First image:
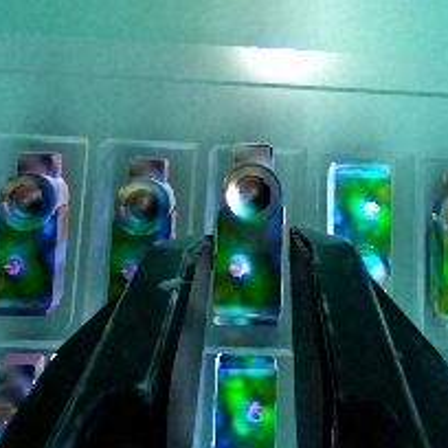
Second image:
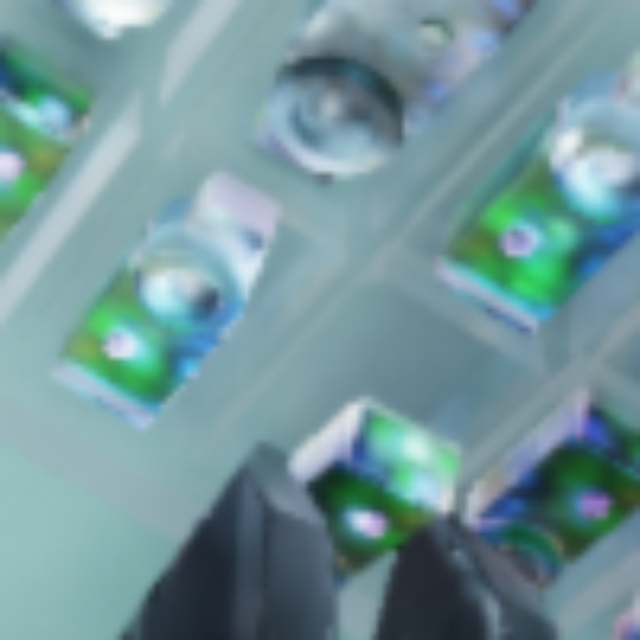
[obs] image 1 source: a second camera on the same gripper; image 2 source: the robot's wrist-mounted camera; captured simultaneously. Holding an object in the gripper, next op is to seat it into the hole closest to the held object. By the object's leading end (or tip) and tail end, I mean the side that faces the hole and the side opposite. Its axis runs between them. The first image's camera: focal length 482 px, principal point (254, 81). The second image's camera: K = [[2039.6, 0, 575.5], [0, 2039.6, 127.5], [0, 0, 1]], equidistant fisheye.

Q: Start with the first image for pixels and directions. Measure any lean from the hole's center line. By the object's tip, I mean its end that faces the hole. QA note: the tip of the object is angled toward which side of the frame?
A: Right
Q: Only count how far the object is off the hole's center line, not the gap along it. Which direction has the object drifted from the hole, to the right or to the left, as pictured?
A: It has drifted to the left.
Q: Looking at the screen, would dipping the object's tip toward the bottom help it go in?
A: No
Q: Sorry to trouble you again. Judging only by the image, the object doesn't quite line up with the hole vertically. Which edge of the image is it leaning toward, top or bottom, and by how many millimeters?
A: Top, 4.0 mm
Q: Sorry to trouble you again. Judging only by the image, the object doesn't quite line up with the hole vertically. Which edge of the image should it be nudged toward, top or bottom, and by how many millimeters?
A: Bottom, 4.0 mm
